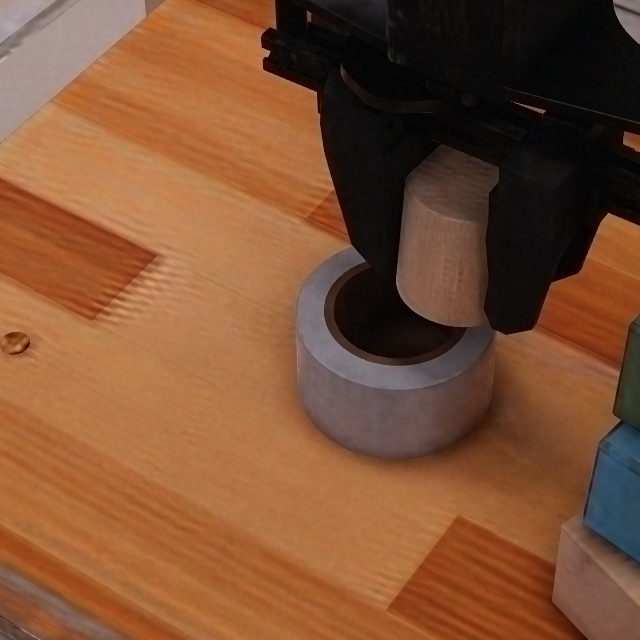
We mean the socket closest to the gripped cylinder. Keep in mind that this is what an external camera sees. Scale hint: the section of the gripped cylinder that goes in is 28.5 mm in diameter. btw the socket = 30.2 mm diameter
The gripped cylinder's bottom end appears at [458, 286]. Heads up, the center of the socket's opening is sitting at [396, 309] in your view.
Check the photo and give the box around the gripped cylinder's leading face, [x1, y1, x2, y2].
[396, 245, 520, 329]

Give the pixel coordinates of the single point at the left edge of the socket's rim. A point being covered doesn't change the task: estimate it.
[333, 306]

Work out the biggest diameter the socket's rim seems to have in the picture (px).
126 px

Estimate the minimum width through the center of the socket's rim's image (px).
94 px

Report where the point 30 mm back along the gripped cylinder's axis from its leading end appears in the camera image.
[470, 183]

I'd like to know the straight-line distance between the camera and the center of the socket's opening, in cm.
42.9 cm

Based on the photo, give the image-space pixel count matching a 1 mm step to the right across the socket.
4.2

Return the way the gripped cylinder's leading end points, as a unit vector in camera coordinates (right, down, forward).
[-0.04, 0.73, 0.69]

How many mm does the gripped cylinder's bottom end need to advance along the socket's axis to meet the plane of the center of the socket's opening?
17.2 mm

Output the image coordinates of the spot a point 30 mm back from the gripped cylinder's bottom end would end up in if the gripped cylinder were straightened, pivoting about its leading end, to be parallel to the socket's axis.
[464, 190]

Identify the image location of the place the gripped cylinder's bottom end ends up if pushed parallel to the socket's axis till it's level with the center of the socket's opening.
[455, 336]

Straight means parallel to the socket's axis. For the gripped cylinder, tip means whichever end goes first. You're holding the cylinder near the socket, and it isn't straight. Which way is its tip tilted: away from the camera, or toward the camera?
toward

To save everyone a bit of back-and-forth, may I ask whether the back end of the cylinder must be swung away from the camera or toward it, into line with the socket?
Toward

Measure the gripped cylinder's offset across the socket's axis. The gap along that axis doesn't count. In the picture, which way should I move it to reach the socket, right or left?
left

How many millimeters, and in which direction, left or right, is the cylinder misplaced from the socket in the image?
13.9 mm, right

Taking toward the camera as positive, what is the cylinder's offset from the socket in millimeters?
7.6 mm

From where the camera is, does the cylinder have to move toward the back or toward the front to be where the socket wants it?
back

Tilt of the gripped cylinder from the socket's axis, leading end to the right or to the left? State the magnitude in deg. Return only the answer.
left, 2.5 degrees

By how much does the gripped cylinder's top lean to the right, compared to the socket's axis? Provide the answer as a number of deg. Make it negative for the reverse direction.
2.5
